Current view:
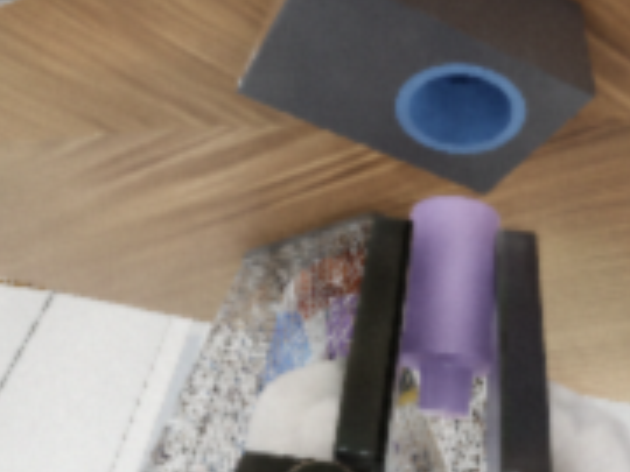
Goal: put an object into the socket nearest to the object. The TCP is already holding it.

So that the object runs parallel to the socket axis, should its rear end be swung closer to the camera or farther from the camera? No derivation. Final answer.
Closer
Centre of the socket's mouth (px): (459, 111)
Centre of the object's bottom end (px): (455, 214)
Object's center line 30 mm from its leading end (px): (444, 392)
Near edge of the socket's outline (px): (461, 74)
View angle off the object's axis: 67 degrees
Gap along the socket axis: 24.4 mm
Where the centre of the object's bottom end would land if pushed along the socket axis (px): (459, 118)
